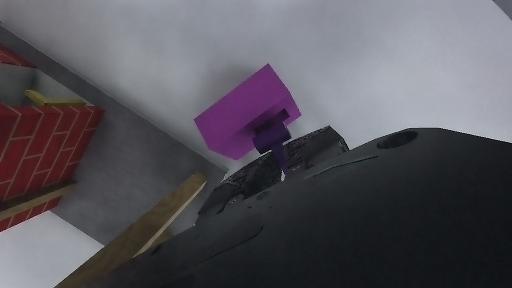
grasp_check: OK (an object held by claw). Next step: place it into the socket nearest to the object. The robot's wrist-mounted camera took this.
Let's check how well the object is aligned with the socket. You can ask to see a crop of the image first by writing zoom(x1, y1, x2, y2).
zoom(200, 80, 300, 180)
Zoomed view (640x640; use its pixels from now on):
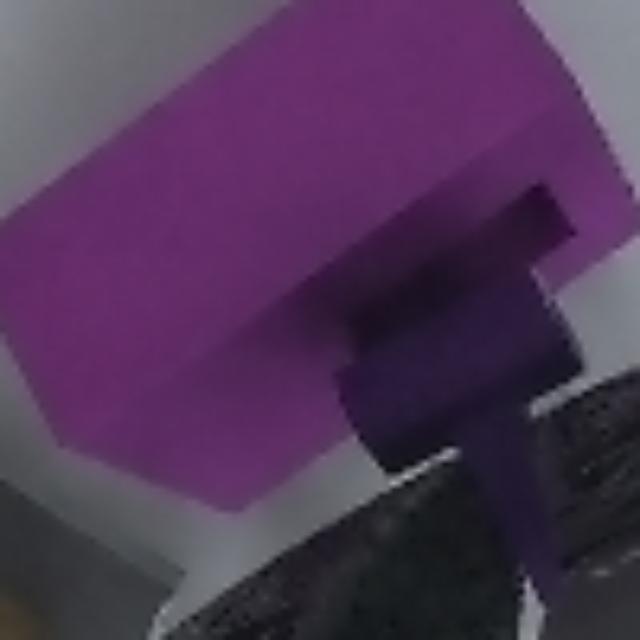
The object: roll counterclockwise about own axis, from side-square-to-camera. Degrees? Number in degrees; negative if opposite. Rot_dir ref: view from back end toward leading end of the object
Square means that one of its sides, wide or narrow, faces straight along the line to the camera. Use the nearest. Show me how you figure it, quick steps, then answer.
Across its leading end, its midline runs from x=337, y=373 to x=530, y=262
Square to the camera, that would run from x=334, y=372 to x=530, y=263
So it's rolled about 8° counterclockwise
So: 8
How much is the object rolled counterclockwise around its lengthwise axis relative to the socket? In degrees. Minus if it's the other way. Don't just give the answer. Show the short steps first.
Across its leading end, its midline runs from x=337, y=373 to x=530, y=262
Matched to the socket, that would run from x=336, y=373 to x=530, y=262
So it's rolled about 2° counterclockwise
So: 2
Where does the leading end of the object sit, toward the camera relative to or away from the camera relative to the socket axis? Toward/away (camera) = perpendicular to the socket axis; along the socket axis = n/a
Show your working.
Leading end at x=432, y=318, socket at x=455, y=282
Gap along the axis ≈ 4.9 mm
Pushed straight in, it lands at x=409, y=283
Its miss has a component of 24.6 px toward the camera
Scale that way ≈ 3.68 px/mm
Offset = 24.6 / 3.68 = 6.7 mm
So: toward
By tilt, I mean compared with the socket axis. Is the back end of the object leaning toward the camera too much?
No
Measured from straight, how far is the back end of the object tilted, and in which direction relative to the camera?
18°, away from the camera
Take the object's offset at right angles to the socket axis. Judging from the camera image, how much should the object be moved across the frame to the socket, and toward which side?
4.2 mm toward the right
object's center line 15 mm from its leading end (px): x=500, y=441
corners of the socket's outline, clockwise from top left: x=323, y=335, x=543, y=179, x=578, y=233, x=376, y=375
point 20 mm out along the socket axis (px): x=549, y=425
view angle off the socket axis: 67 degrees
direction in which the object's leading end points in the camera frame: [-0.48, -0.87, 0.06]
